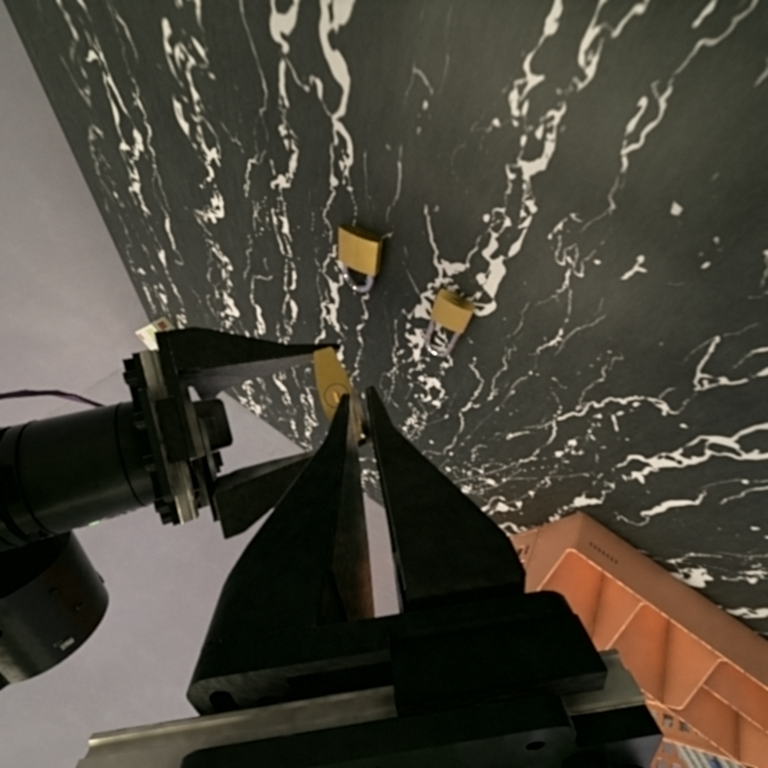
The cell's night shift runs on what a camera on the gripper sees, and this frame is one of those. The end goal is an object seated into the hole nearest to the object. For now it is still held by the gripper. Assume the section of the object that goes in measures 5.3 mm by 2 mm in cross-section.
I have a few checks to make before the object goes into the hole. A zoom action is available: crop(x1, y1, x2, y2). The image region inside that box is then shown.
crop(300, 350, 410, 460)
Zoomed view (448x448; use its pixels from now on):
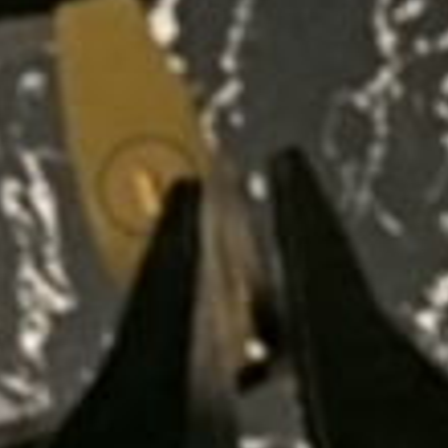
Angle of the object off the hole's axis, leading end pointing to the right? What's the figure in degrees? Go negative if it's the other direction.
3
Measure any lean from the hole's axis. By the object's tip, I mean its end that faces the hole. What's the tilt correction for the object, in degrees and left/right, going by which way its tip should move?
3° left
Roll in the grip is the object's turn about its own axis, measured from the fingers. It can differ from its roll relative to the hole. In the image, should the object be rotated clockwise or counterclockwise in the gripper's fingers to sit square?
clockwise
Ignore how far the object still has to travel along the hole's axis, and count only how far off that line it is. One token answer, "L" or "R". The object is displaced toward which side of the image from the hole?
R
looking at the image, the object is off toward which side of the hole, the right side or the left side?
the right side
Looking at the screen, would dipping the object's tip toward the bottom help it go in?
No
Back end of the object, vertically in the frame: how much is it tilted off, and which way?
4°, up
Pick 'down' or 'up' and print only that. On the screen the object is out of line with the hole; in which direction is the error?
down
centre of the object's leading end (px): (274, 295)
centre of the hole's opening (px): (149, 186)
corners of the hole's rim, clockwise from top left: (132, 164), (151, 158), (167, 208), (148, 214)
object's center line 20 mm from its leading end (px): (263, 283)
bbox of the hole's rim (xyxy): [132, 158, 167, 214]
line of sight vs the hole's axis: 6°
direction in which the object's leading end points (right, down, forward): [0.01, 0.16, 0.99]
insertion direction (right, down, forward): [-0.05, 0.08, 1.00]
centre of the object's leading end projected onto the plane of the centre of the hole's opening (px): (274, 292)
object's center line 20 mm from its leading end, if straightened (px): (274, 300)
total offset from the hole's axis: 19 mm
